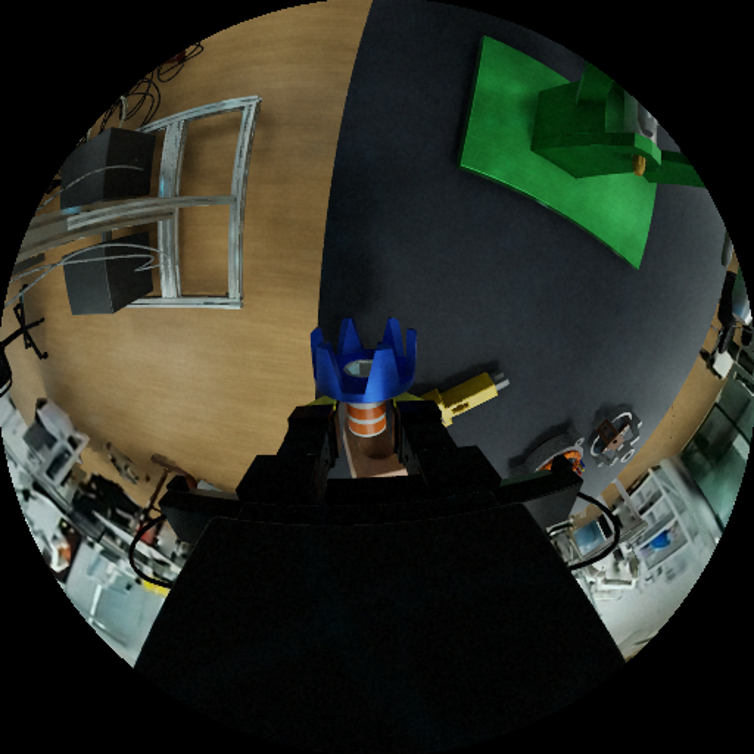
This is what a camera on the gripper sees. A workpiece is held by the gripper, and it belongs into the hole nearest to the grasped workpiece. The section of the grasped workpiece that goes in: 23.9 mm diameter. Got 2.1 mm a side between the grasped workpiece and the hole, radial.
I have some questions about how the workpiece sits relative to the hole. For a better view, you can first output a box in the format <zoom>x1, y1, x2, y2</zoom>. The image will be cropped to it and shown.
<zoom>250, 280, 480, 510</zoom>
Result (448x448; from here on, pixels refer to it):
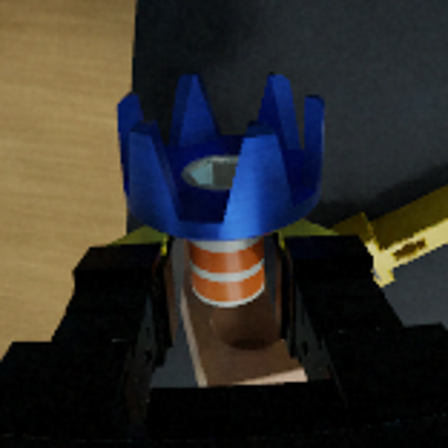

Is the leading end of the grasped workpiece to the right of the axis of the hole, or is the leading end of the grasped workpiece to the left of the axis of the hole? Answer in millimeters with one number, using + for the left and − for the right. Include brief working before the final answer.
Leading end at (228, 283), hole at (249, 320)
Gap along the axis ≈ 21.0 mm
Pushed straight in, it lands at (230, 324)
Its miss has a component of 19.2 px to the left
Scale that way ≈ 2.77 px/mm
Offset = 19.2 / 2.77 = 6.9 mm
Answer: 6.9

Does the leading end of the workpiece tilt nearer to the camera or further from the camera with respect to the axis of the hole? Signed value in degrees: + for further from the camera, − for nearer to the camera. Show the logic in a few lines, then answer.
If it were straight, the workpiece would be seen about 46° from end-on
It's seen about 52° from end-on
Its rear end leans 52 - 46 = 6° further from the camera, so its leading end points nearer to the camera
Answer: -6

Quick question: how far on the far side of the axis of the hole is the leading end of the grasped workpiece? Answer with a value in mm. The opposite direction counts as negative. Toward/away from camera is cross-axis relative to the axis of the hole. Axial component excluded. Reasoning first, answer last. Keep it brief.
Leading end at (228, 283), hole at (249, 320)
Gap along the axis ≈ 21.0 mm
Pushed straight in, it lands at (230, 324)
Its miss has a component of 4.0 px nearer to the camera
Scale that way ≈ 2.06 px/mm
Offset = 4.0 / 2.06 = 1.9 mm
Answer: -1.9
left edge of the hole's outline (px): (210, 321)
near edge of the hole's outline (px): (251, 350)
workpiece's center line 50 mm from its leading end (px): (220, 143)
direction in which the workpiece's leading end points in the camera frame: [0.02, 0.89, 0.46]
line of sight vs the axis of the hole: 42°
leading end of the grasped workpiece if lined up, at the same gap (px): (249, 278)
